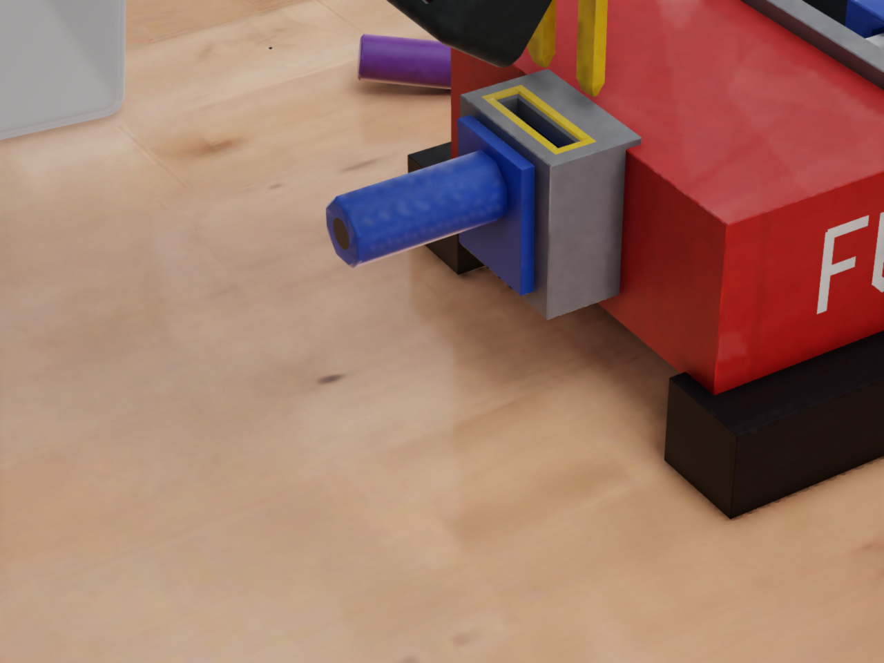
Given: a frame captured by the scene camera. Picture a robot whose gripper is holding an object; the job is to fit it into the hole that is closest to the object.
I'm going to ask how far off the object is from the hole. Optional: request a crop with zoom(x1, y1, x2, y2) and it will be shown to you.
zoom(490, 0, 700, 210)
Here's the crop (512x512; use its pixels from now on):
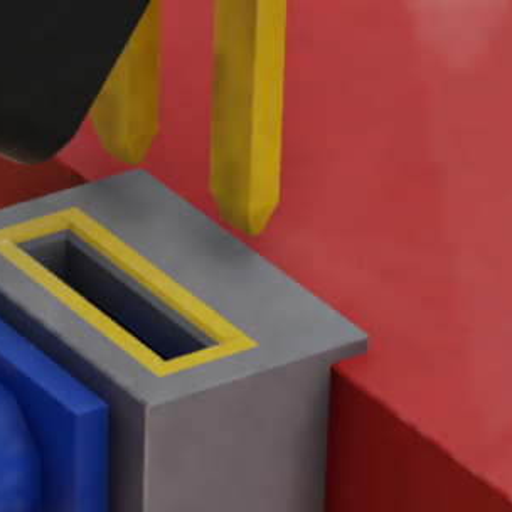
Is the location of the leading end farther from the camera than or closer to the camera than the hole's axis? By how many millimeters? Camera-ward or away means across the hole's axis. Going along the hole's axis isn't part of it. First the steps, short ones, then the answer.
Leading end at [182, 192], hole at [116, 289]
Gap along the axis ≈ 3.4 mm
Pushed straight in, it lands at [181, 221]
Its miss has a component of 69.3 px farther from the camera
Scale that way ≈ 4.73 px/mm
Offset = 69.3 / 4.73 = 14.7 mm
So: Farther, 14.7 mm
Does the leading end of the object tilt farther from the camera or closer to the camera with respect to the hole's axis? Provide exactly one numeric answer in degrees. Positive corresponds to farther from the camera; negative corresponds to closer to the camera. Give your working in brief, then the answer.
Leading end at [182, 192]
20 mm back along its center line: [186, 18]
If it were straight, that would be at [187, 18]
The difference has a component of 0.5 px closer to the camera
At about 4.44 px/mm, that's 0.5 / 4.44 = 0.1 mm
Its upper end leans asin(0.1 / 20) = 0° that way
So: 0
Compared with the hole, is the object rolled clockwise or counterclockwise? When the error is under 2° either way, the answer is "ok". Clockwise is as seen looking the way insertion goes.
Counterclockwise
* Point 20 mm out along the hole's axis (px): [119, 114]
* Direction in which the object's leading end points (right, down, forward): [0.01, 0.82, 0.57]
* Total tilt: 0°
